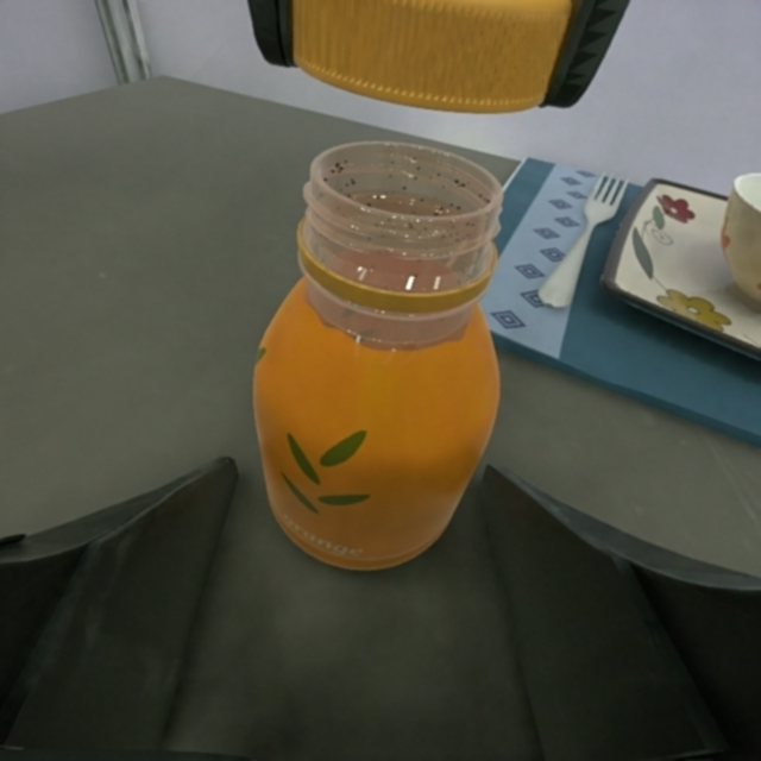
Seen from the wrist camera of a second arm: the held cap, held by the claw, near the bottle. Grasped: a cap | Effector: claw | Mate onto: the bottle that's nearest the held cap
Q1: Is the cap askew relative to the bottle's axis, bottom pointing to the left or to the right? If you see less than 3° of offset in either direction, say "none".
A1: none
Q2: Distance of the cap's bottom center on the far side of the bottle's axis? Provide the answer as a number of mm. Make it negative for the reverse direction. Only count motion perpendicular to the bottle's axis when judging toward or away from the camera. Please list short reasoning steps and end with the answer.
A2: Bottom at (420, 73), bottle at (408, 175)
Gap along the axis ≈ 14.1 mm
Pushed straight on, it lands at (407, 164)
Its miss has a component of 10.5 px further from the camera
Scale that way ≈ 2.03 px/mm
Offset = 10.5 / 2.03 = 5.2 mm
So: 5.2
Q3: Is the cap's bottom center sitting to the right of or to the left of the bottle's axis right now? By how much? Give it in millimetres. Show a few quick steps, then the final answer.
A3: Bottom at (420, 73), bottle at (408, 175)
Gap along the axis ≈ 14.1 mm
Pushed straight on, it lands at (407, 164)
Its miss has a component of 2.4 px to the left
Scale that way ≈ 5.49 px/mm
Offset = 2.4 / 5.49 = 0.4 mm
So: 0.4 mm left
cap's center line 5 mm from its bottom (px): (426, 34)
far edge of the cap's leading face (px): (424, 49)
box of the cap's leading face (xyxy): [294, 43, 544, 114]
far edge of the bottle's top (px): (412, 143)
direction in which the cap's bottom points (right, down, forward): [-0.12, 0.68, 0.73]
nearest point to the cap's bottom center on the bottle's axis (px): (422, 80)
